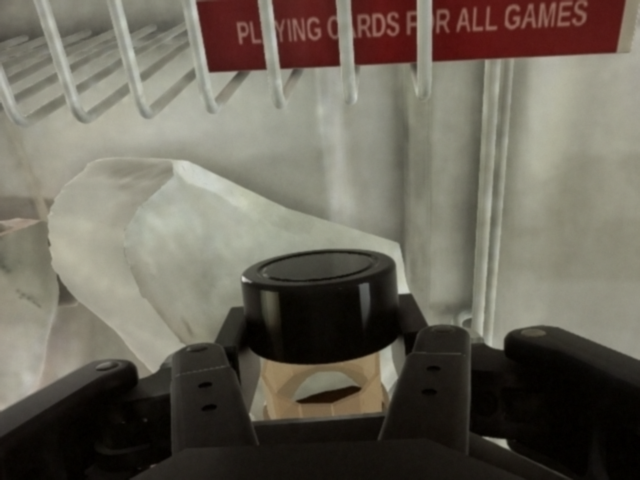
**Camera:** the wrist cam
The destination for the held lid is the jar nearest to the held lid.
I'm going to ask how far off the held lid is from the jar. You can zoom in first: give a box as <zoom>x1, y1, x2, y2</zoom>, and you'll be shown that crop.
<zoom>200, 200, 480, 480</zoom>
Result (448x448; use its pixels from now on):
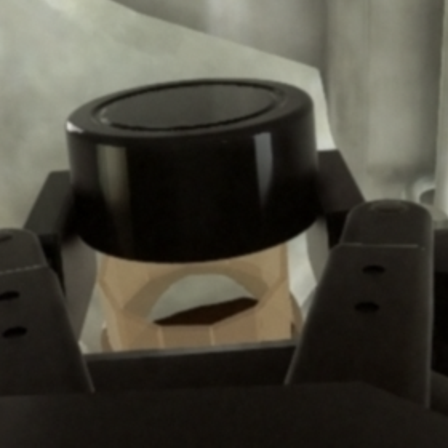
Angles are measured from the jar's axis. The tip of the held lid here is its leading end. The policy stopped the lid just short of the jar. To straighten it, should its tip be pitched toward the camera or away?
Its tip should be pitched away from the camera.
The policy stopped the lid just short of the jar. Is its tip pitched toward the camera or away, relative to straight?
Its tip is pitched toward the camera.
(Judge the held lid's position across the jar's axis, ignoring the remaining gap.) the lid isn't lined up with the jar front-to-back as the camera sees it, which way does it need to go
back, away from the camera
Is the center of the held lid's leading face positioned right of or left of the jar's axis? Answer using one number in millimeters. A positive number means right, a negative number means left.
1.9
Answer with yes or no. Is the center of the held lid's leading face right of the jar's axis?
Yes
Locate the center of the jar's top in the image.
(193, 260)
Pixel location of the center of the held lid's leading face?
(198, 213)
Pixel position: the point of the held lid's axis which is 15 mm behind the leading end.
(191, 133)
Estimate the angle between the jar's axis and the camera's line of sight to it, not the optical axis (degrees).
49
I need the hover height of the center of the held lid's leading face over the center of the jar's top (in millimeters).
17.3
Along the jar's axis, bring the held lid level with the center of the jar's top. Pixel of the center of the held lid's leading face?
(206, 286)
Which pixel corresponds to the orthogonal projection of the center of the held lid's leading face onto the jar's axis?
(185, 189)
